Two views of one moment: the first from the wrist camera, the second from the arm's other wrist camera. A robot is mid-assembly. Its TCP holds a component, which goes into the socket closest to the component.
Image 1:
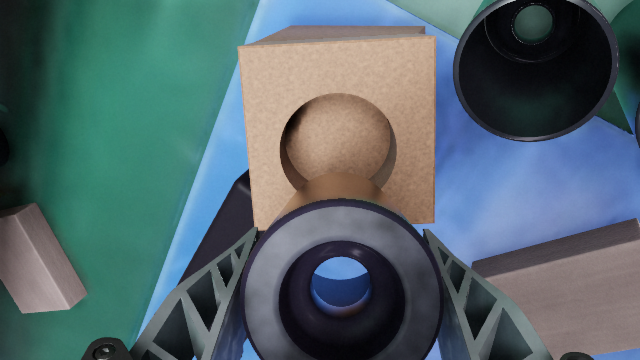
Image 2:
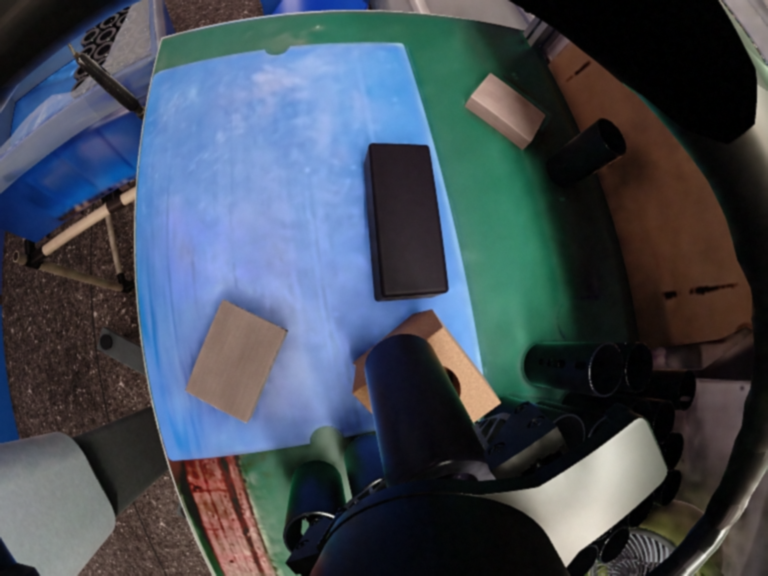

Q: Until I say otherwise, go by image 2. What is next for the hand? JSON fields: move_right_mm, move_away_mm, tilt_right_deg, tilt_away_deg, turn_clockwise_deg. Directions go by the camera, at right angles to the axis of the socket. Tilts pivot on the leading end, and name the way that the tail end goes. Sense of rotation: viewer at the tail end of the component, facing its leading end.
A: {"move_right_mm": 14.1, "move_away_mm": 31.8, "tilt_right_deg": -5, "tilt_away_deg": -11, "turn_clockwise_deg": 0}
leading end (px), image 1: (339, 228)
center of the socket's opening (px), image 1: (338, 151)
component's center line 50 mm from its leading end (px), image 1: (340, 251)
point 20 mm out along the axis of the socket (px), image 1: (338, 163)
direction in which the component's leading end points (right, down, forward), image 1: [0.03, -0.08, 1.00]
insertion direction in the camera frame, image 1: [0.02, -0.28, 0.96]
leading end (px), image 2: (400, 365)
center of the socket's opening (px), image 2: (427, 394)
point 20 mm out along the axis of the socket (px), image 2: (430, 407)
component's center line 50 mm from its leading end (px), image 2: (416, 410)
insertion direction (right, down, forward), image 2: [-0.02, -0.19, 0.98]
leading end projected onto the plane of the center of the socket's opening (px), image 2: (400, 362)
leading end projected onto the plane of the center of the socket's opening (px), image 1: (339, 224)
